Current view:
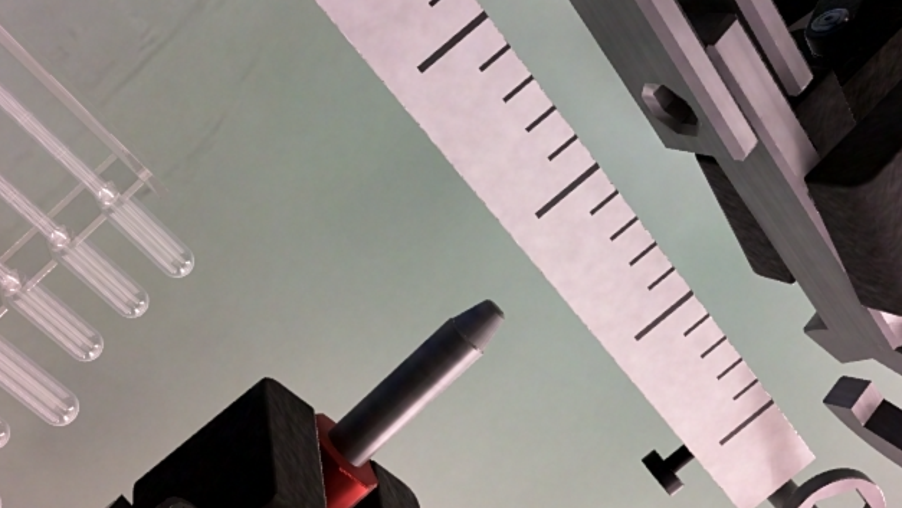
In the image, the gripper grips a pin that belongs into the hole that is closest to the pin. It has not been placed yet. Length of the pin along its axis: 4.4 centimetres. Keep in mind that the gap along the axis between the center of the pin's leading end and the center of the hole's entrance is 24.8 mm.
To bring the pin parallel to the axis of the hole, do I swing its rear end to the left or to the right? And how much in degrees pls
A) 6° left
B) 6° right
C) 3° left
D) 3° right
B
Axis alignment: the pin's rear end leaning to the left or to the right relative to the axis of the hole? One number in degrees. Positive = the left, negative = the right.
6
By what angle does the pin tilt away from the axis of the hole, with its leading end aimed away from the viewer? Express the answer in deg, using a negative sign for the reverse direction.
-21
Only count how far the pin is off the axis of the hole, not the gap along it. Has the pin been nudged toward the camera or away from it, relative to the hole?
Away from it
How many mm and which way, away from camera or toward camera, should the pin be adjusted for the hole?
9 mm toward the camera.
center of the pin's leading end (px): (497, 307)
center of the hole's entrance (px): (671, 109)
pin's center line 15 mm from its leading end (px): (391, 405)
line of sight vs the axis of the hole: 64°
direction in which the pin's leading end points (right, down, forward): [0.73, -0.68, -0.13]
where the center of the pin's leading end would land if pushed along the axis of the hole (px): (646, 136)
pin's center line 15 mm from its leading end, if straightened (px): (399, 418)
